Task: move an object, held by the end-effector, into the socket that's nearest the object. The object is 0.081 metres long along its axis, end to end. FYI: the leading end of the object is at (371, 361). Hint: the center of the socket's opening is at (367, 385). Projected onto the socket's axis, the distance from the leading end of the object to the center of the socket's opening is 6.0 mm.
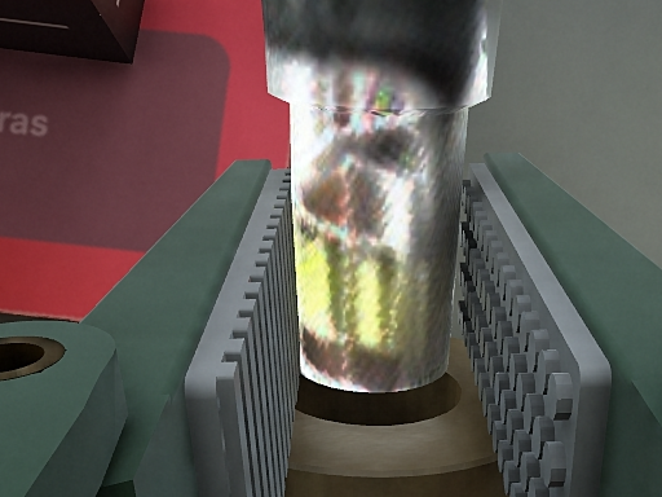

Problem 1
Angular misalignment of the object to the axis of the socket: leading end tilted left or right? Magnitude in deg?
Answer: 0.6° right
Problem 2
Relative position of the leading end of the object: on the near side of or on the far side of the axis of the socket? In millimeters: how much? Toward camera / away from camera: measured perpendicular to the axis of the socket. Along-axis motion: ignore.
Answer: 6.3 mm to the near side
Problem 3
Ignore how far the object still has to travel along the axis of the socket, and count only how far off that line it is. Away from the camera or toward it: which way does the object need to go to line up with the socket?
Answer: away
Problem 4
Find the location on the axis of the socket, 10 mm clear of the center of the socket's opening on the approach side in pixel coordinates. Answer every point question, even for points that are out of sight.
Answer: (369, 317)
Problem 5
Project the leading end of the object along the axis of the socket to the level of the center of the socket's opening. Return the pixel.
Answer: (370, 403)
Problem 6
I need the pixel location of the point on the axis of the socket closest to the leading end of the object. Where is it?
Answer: (369, 345)
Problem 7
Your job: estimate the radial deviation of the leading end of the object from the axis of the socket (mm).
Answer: 6.3
